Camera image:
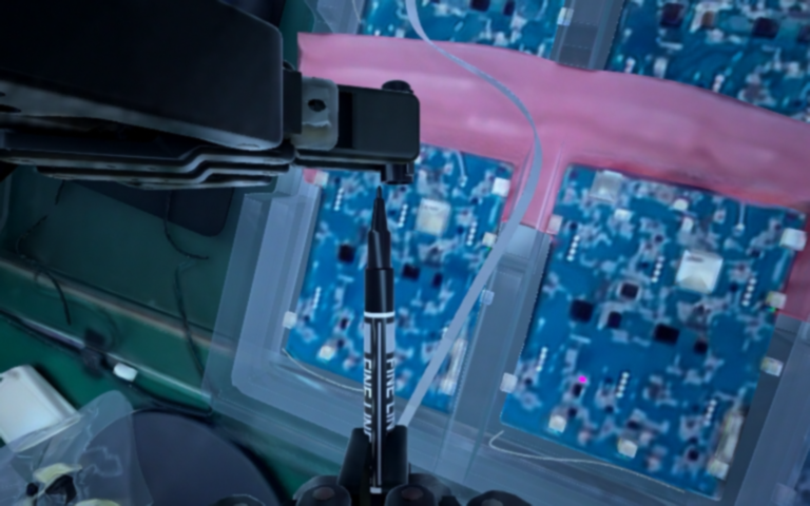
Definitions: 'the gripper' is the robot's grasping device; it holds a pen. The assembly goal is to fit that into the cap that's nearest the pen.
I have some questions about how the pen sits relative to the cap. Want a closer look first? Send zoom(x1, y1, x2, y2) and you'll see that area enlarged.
zoom(310, 160, 420, 270)
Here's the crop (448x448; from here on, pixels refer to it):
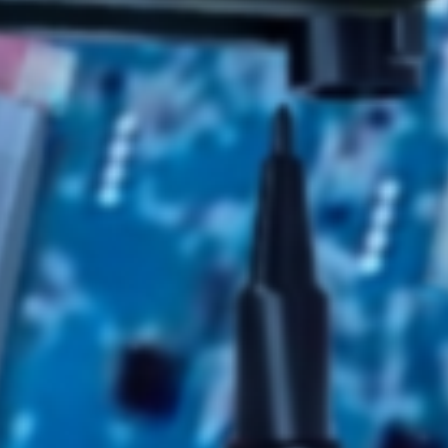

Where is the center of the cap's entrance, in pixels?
[354, 91]

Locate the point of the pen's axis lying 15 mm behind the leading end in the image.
[282, 296]

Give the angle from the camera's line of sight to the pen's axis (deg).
84

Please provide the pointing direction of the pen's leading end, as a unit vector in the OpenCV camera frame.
[0.00, -1.00, -0.04]

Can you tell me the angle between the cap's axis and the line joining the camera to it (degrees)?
82

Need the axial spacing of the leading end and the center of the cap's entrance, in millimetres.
1.7

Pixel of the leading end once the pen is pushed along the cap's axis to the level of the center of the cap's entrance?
[283, 81]

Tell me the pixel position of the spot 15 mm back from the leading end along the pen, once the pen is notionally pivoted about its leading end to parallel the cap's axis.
[281, 296]

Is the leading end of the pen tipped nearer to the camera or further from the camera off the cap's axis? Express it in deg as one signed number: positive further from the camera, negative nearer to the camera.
-2

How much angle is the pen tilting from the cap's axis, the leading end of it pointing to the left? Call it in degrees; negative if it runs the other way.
0

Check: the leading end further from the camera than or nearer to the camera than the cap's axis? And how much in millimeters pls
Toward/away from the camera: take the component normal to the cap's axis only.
Hard to tell from this view: somewhere between 14.0 mm nearer and 3.0 mm nearer. I'd look again from closer, or from another side.
